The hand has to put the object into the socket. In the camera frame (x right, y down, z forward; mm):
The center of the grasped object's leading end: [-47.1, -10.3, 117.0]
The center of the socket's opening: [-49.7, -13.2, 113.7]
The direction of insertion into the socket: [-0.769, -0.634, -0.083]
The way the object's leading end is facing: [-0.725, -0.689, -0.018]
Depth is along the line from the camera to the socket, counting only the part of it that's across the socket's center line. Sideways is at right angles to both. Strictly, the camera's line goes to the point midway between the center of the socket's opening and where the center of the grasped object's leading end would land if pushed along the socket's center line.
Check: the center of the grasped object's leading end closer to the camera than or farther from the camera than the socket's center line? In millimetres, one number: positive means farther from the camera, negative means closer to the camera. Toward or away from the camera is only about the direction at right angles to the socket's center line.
3.0
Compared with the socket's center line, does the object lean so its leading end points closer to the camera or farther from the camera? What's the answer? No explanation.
farther
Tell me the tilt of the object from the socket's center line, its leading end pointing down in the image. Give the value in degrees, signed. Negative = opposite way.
-5
